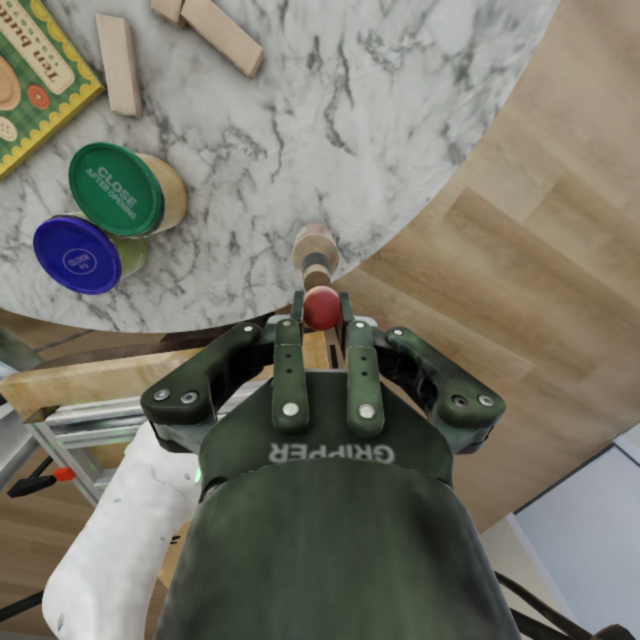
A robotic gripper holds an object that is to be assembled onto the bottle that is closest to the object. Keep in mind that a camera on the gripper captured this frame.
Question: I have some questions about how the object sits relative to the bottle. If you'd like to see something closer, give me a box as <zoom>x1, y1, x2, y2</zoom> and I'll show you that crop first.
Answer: <zoom>270, 240, 370, 340</zoom>
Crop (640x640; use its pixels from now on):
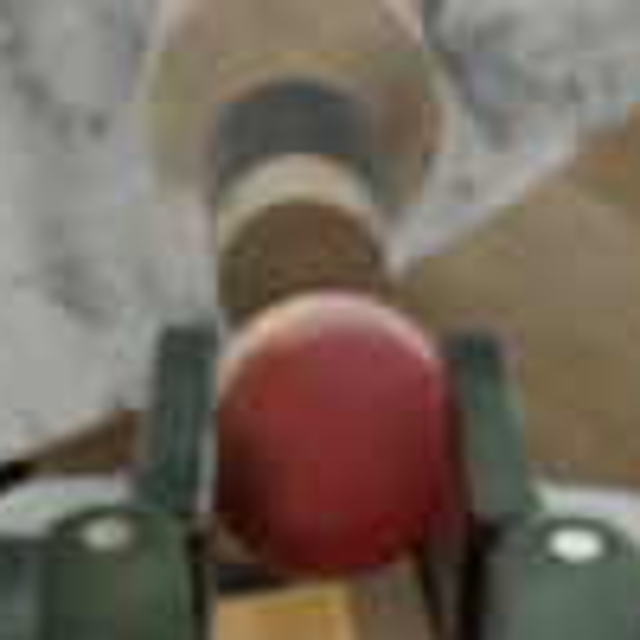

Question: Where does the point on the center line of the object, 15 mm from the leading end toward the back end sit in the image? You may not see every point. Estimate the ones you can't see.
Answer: [336, 449]

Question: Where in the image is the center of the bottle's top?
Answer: [302, 283]

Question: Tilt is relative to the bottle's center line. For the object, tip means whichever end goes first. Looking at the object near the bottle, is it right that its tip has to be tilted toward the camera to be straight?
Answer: Yes

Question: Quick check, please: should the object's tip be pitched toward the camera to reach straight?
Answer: Yes

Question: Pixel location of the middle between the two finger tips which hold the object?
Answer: [328, 407]

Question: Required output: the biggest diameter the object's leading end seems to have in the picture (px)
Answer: 238 px

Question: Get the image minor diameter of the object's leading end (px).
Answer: 229 px

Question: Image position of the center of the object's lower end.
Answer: [328, 412]

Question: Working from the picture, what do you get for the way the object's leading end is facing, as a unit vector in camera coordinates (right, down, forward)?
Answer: [-0.04, -0.30, 0.95]

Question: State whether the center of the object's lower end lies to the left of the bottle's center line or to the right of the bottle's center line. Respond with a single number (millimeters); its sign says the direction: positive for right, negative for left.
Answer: 1.8

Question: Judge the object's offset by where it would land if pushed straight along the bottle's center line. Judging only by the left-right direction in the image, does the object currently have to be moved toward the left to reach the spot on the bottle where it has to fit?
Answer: Yes

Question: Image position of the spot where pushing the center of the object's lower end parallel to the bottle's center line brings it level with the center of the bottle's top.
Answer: [318, 300]

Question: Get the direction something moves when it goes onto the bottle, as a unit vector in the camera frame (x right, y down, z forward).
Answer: [-0.03, -0.45, 0.89]

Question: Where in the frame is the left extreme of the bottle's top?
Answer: [214, 290]

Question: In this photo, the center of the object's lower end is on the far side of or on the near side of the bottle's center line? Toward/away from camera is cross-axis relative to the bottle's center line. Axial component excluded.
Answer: Far side

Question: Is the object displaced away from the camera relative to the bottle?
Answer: Yes

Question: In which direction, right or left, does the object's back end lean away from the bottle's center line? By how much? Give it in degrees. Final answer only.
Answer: Right, 1 degree
